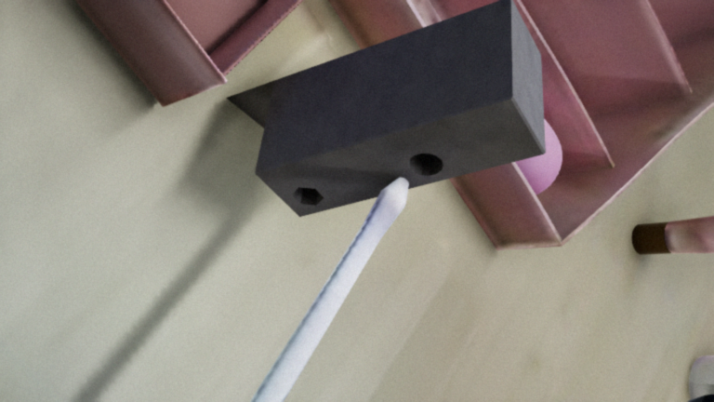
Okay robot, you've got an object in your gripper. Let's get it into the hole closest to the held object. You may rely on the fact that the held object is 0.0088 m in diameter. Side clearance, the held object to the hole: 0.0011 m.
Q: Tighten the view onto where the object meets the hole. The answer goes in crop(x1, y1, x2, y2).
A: crop(340, 130, 480, 270)
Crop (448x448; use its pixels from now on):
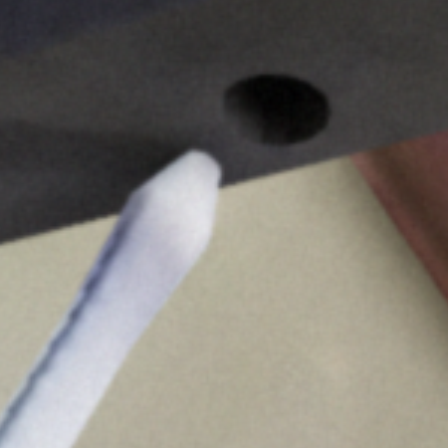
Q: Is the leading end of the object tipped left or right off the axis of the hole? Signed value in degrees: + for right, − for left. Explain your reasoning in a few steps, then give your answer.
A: Leading end at (202, 165)
30 mm back along its center line: (65, 384)
If it were straight, that would be at (180, 429)
The difference has a component of 118.1 px left
At about 11.02 px/mm, that's 118.1 / 11.02 = 10.7 mm
Its back end leans asin(10.7 / 30) = 21° that way, so its leading end points right
=> 21
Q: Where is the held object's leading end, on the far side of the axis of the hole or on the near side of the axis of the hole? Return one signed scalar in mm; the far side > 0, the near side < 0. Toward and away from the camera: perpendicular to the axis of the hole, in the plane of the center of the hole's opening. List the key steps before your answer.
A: Leading end at (202, 165), hole at (274, 110)
Gap along the axis ≈ 0.7 mm
Pushed straight in, it lands at (202, 160)
Its miss has a component of 54.1 px to the far side
Scale that way ≈ 6.36 px/mm
Offset = 54.1 / 6.36 = 8.5 mm
=> 8.5
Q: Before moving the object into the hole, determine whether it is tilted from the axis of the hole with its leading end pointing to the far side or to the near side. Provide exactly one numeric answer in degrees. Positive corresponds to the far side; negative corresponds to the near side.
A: 6
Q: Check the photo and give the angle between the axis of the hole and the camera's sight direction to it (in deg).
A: 52°
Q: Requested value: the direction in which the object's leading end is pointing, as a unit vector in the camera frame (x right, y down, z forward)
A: [0.45, -0.67, 0.59]
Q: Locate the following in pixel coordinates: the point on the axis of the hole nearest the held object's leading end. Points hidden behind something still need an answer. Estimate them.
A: (273, 116)
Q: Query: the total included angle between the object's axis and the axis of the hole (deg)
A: 22°
